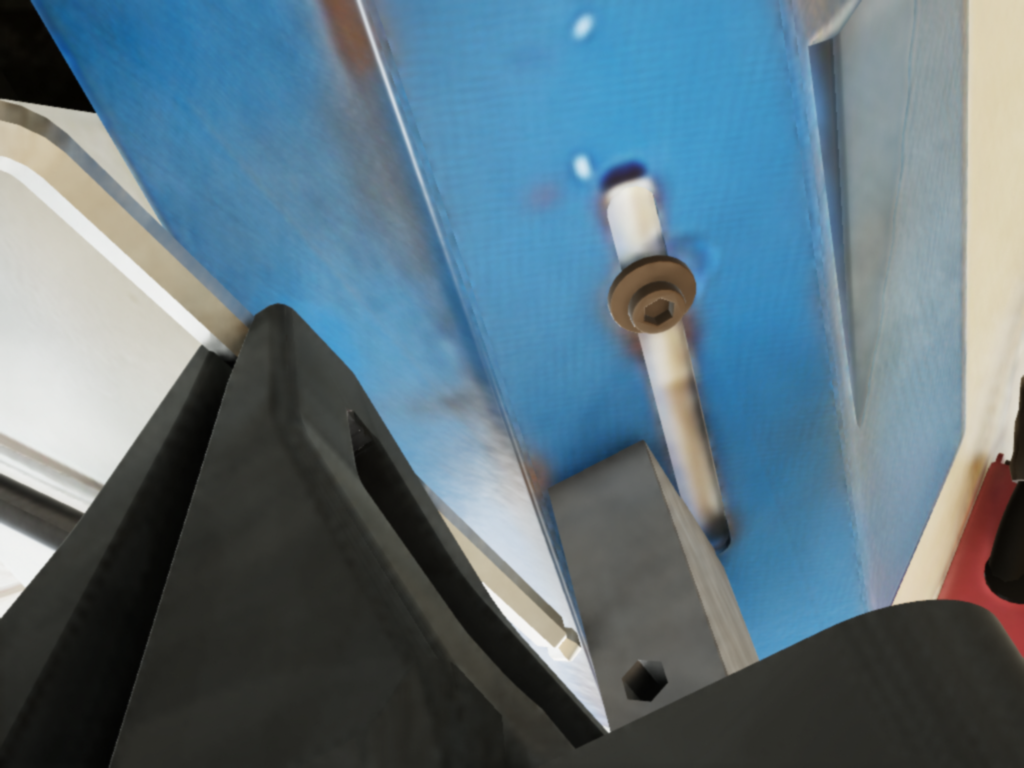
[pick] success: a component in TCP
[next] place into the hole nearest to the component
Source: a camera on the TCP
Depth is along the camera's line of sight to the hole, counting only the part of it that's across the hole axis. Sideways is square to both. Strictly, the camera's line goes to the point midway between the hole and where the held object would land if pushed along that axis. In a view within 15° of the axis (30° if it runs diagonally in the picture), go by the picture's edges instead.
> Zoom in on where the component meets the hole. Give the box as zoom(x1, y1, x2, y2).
zoom(420, 508, 680, 768)
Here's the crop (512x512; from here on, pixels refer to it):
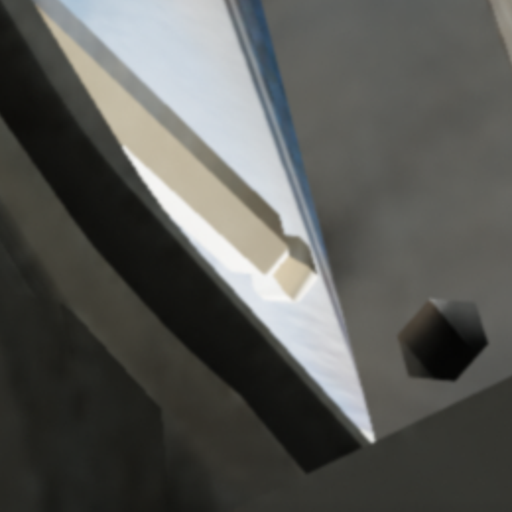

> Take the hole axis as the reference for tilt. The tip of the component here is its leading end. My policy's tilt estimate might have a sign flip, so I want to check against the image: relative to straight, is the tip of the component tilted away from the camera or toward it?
The tip is tilted away from the camera.

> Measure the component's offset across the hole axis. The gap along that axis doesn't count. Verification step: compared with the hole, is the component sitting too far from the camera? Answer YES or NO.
YES

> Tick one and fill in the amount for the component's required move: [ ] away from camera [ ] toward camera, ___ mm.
Toward camera, 12.1 mm

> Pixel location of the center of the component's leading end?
(295, 280)

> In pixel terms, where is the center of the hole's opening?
(442, 339)

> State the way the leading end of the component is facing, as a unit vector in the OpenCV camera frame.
[0.44, 0.54, 0.72]

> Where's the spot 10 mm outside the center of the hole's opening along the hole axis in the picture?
(392, 280)

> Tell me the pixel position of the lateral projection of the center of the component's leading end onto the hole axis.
(435, 332)

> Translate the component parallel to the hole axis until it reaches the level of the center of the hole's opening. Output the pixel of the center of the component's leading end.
(301, 287)

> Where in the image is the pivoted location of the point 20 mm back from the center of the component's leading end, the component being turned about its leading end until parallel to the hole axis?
(183, 157)

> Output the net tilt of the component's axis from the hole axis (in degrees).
5
